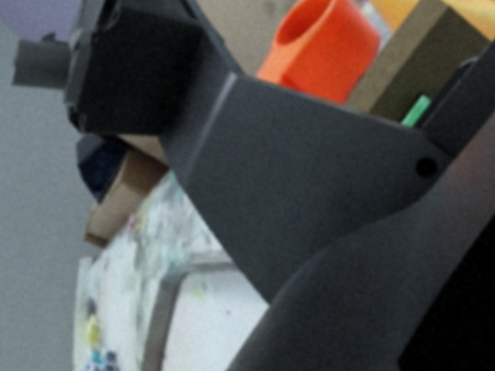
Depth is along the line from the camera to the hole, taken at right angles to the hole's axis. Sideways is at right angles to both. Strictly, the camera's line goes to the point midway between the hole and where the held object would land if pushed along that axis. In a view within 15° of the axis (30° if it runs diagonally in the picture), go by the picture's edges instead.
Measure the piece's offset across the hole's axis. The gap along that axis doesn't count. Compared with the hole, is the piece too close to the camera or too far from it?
Too close

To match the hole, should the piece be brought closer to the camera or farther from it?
Farther

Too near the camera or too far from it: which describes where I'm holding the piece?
Too near the camera.

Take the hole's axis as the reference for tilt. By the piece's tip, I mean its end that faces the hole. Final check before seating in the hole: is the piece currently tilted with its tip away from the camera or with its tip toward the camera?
It is tilted with its tip 14° toward the camera.
